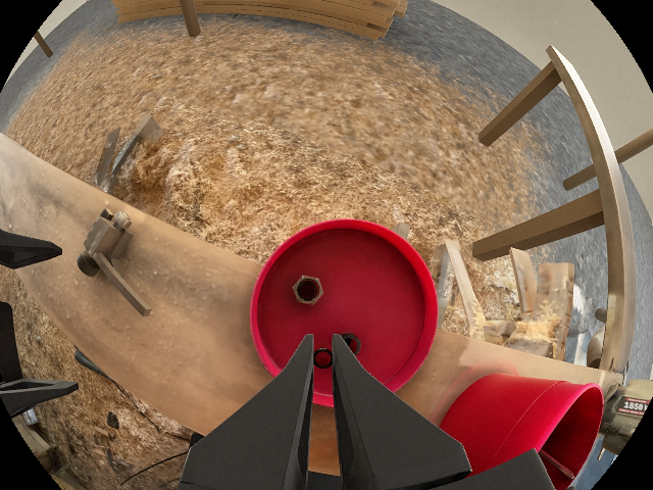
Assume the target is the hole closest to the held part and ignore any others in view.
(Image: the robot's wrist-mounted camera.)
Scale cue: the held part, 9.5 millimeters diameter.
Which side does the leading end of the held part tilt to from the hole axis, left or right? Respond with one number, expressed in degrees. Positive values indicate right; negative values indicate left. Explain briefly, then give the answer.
Leading end at (322, 351)
10 mm back along its center line: (322, 356)
If it were straight, that would be at (325, 355)
The difference has a component of 2.1 px left
At about 2.2 px/mm, that's 2.1 / 2.2 = 1.0 mm
Its back end leans asin(1.0 / 10) = 6° that way, so its leading end points right
Answer: 6

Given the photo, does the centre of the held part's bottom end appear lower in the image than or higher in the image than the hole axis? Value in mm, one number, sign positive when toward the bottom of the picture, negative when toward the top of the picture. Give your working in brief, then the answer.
Leading end at (322, 351), hole at (349, 346)
Gap along the axis ≈ 19.5 mm
Pushed straight in, it lands at (319, 344)
Its miss has a component of 2.9 px toward the top of the picture
Scale that way ≈ 1.67 px/mm
Offset = 2.9 / 1.67 = 1.7 mm
Answer: -1.7
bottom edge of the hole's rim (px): (349, 354)
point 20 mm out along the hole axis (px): (357, 353)
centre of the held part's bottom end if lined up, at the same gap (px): (357, 353)
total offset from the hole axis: 17.4 mm
